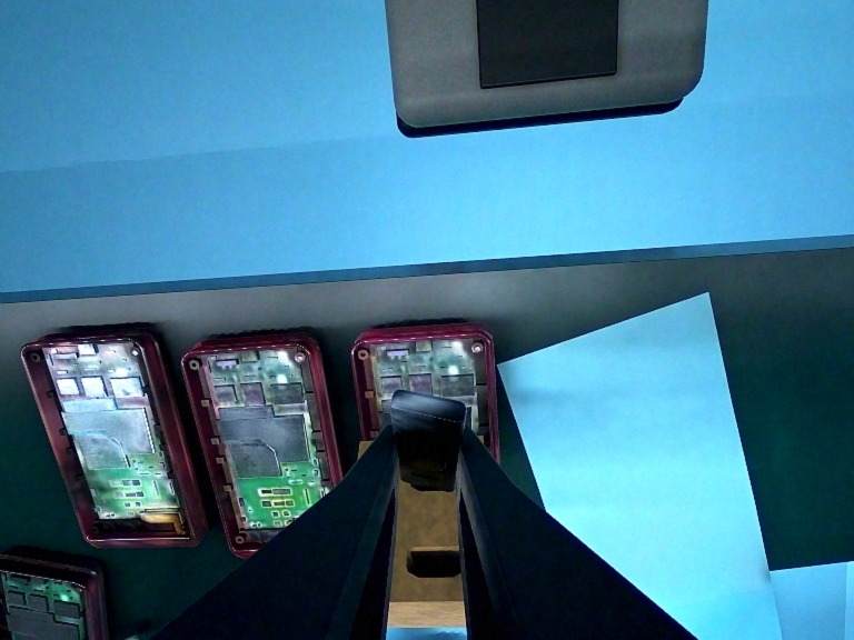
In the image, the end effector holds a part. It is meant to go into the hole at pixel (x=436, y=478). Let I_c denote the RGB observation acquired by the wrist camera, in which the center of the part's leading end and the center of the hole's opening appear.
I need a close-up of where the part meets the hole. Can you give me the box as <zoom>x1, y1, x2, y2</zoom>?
<zoom>280, 280, 600, 600</zoom>
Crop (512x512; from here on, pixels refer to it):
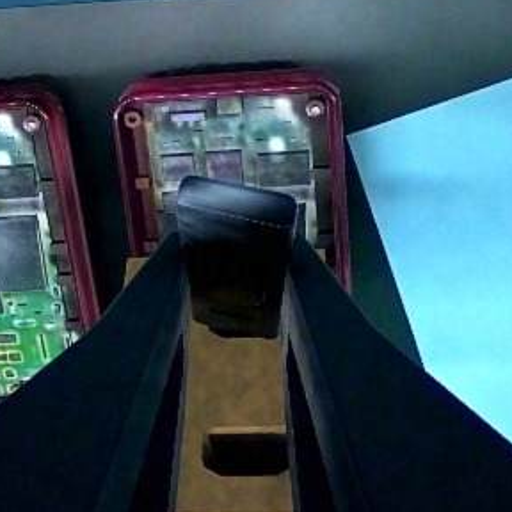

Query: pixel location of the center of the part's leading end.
(236, 319)

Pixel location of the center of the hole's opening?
(249, 318)

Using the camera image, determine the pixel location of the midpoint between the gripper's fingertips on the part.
(235, 262)

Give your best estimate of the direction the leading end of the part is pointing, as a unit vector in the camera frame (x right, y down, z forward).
[0.00, 0.62, 0.79]

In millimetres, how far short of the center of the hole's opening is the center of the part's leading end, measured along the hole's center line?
28.3 mm

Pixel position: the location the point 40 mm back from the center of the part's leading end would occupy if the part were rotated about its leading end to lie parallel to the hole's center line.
(202, 193)

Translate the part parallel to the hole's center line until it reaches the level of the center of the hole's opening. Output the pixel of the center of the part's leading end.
(253, 378)

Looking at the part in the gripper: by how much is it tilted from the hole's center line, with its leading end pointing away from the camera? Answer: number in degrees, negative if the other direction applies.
+7.3

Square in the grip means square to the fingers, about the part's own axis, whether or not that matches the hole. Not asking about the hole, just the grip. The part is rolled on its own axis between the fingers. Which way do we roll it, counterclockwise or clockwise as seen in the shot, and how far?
Counterclockwise, 12.6°

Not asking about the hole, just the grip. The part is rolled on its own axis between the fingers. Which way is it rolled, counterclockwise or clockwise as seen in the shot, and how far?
Clockwise, 12.6°

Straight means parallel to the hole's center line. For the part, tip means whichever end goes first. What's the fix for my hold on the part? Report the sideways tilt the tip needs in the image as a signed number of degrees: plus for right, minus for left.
5.1°

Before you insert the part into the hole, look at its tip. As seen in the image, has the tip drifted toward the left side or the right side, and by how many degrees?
The left side, 5.1 degrees

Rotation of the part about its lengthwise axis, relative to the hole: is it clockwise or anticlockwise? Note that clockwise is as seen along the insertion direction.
Clockwise

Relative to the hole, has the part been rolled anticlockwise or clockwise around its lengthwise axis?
Clockwise

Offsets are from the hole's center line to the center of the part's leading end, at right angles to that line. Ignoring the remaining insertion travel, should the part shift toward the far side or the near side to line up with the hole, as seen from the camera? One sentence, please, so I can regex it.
It should shift toward the far side.

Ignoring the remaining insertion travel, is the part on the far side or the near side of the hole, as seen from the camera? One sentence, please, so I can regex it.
It is on the near side.
